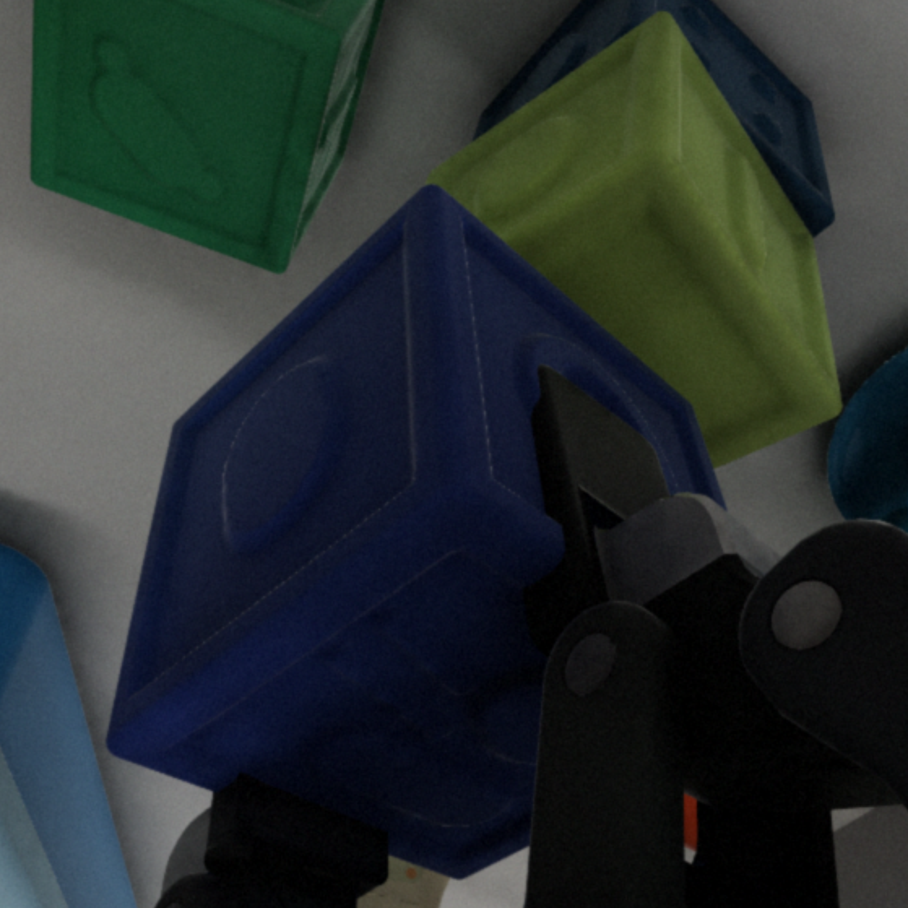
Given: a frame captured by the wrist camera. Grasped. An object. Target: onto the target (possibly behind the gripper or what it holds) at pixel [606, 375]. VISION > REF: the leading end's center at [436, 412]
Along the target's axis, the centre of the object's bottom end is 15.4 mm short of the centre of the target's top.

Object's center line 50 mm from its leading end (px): [449, 709]
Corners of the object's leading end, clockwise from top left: [169, 421], [432, 169], [694, 402], [439, 580]
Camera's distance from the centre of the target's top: 15.9 cm
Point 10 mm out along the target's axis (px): [602, 417]
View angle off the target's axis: 38°
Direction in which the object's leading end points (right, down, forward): [-0.08, -0.70, 0.71]
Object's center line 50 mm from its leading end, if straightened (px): [358, 703]
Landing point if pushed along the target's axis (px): [453, 348]
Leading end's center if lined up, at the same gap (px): [600, 440]
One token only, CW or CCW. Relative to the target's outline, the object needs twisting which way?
CW
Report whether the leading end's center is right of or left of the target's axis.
Left
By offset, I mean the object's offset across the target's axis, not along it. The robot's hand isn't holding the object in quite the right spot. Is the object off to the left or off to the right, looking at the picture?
It's off to the left.
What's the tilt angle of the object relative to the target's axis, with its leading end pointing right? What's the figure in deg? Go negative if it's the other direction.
-12
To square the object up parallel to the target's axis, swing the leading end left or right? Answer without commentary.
Right
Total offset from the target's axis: 24 mm
